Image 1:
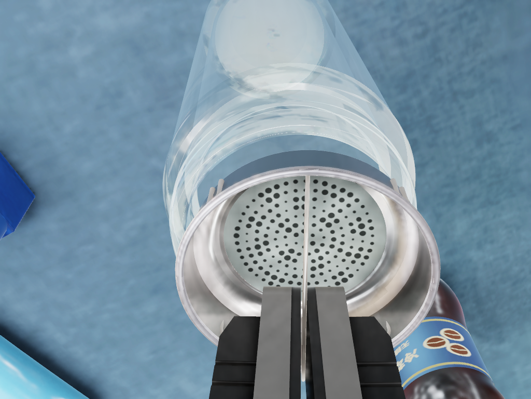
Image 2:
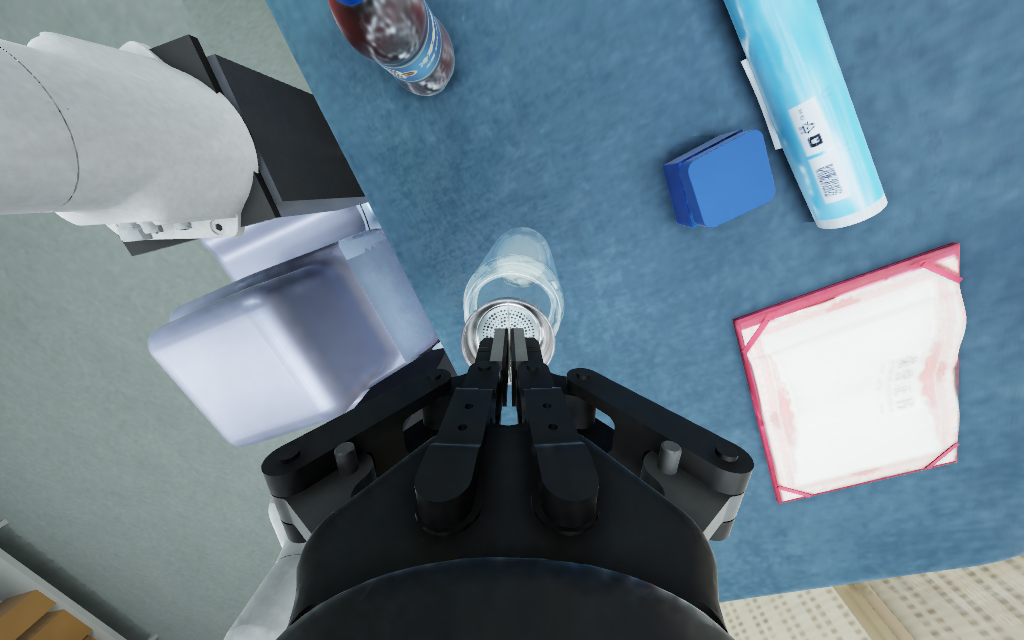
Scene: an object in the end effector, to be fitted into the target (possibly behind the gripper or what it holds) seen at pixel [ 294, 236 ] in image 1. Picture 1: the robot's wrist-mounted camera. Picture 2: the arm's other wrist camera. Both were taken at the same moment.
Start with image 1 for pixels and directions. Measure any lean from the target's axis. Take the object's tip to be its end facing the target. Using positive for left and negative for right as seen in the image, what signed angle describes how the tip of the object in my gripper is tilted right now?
-4°
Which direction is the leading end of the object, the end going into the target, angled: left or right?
right
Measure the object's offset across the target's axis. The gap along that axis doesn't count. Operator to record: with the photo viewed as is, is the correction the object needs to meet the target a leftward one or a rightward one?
Leftward
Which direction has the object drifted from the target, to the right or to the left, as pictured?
It has drifted to the right.
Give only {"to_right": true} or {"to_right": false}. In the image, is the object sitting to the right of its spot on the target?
{"to_right": true}
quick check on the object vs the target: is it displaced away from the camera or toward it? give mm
toward the camera, 5.8 mm
